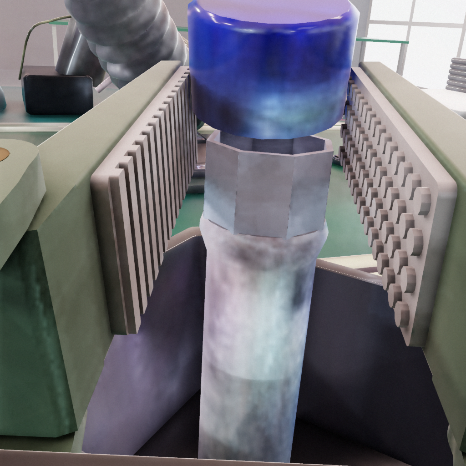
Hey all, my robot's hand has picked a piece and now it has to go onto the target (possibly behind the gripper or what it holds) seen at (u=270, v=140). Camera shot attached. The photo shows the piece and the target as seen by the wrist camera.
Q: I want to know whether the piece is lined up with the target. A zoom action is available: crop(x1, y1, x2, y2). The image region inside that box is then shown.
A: crop(110, 0, 390, 280)
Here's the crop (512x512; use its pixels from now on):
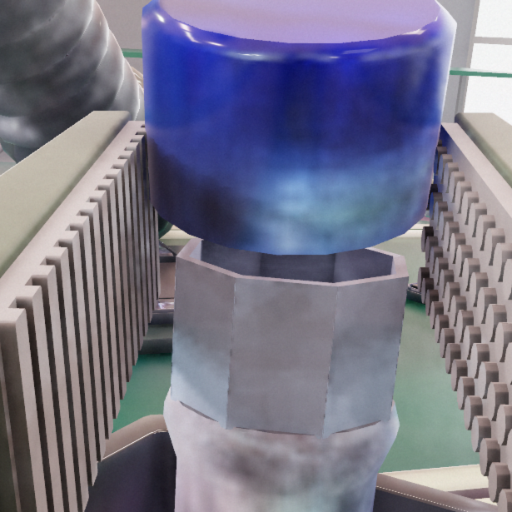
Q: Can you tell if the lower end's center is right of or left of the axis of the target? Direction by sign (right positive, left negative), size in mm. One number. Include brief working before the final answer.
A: Lower end at (287, 188), target at (294, 256)
Gap along the axis ≈ 7.2 mm
Pushed straight on, it lands at (282, 247)
Its miss has a component of 12.4 px left
Scale that way ≈ 8.15 px/mm
Offset = 12.4 / 8.15 = 1.5 mm
=> -1.5
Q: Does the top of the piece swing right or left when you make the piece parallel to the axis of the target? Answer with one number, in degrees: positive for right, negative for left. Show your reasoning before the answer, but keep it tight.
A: Lower end at (287, 188)
20 mm back along its center line: (297, 16)
If it were straight, that would be at (302, 10)
The difference has a component of 3.4 px left
At about 8.94 px/mm, that's 3.4 / 8.94 = 0.4 mm
Its top leans asin(0.4 / 20) = 1° that way, so its lower end points right
=> 1
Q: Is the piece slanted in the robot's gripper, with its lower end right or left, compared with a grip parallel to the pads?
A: Left
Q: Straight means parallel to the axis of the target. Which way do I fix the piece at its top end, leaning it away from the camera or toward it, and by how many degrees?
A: Away from the camera, 16°
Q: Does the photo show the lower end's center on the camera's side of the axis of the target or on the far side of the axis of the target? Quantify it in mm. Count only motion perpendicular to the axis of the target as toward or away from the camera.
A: Far side, 4.9 mm
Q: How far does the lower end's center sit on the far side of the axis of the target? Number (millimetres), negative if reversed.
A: 4.9
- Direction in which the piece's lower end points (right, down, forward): [-0.02, 0.78, 0.62]
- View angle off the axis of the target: 78°
